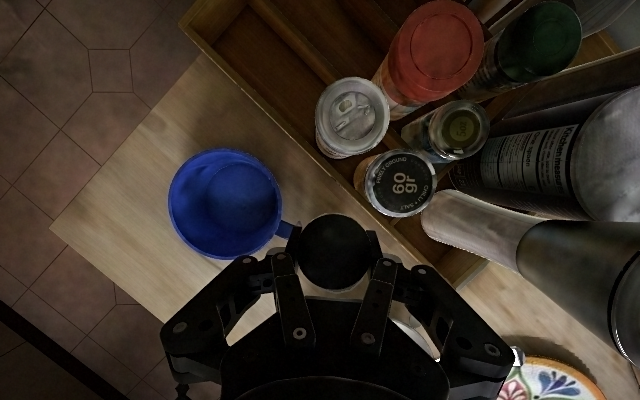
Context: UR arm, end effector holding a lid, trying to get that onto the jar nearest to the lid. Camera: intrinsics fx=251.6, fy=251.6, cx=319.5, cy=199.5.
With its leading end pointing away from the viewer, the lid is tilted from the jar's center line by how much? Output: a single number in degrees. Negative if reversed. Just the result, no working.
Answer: 8
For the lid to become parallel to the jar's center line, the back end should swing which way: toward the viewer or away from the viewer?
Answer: away
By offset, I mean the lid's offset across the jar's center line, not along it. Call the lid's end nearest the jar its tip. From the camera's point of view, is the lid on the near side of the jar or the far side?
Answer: The near side.
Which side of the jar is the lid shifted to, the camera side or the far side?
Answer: The camera side, 17.0 mm.
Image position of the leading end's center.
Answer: [333, 247]
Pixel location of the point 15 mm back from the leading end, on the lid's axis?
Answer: [333, 252]
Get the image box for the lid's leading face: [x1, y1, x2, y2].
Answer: [298, 212, 368, 283]
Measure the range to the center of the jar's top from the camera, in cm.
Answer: 19.9 cm
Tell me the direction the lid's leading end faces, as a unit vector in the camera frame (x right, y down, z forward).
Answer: [0.04, -0.01, 1.00]
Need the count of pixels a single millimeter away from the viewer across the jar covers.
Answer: 1.3
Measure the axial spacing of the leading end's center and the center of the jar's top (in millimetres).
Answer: 6.8 mm
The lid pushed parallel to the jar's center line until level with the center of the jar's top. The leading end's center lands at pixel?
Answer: [332, 245]
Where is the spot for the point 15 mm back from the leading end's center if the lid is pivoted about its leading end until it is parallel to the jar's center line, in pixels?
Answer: [335, 254]
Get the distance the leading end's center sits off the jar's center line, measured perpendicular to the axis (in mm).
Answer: 17.0 mm
